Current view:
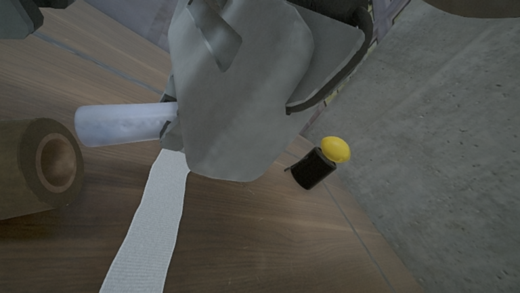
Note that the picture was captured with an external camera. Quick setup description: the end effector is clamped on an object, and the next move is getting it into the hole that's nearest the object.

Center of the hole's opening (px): (59, 162)
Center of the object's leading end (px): (85, 126)
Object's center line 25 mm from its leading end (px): (124, 123)
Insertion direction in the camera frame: [-0.90, 0.15, -0.40]
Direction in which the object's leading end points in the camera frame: [-0.91, 0.15, -0.39]
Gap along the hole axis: 13.2 mm
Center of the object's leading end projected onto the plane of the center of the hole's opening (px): (62, 128)

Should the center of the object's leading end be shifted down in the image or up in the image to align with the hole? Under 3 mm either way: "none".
Down

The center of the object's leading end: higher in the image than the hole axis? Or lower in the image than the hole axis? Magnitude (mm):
Higher, 23.6 mm

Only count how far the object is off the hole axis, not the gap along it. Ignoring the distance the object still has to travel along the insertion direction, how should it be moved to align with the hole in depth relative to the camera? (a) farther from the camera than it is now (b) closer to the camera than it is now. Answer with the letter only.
b
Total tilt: 1°
